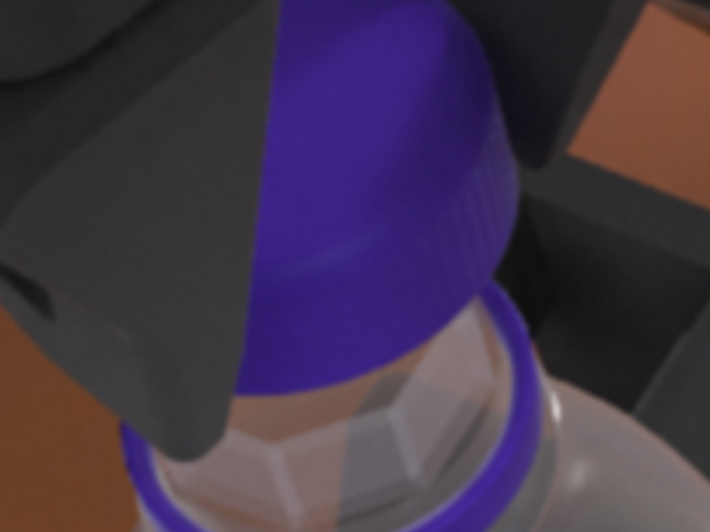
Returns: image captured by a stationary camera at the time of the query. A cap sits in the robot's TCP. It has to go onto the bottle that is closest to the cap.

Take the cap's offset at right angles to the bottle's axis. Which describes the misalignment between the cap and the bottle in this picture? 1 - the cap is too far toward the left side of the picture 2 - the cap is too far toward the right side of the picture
2

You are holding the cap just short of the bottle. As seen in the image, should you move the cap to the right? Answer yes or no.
No

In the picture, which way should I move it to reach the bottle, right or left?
left

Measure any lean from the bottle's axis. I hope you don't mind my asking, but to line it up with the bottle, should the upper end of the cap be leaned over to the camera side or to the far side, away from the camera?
Camera side

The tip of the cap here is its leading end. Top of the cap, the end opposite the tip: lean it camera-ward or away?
Camera-ward

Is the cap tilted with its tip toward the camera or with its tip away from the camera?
It's tilted 4° with its tip toward the camera.

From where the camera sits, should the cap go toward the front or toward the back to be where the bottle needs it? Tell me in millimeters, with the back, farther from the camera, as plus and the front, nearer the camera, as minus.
-1 mm
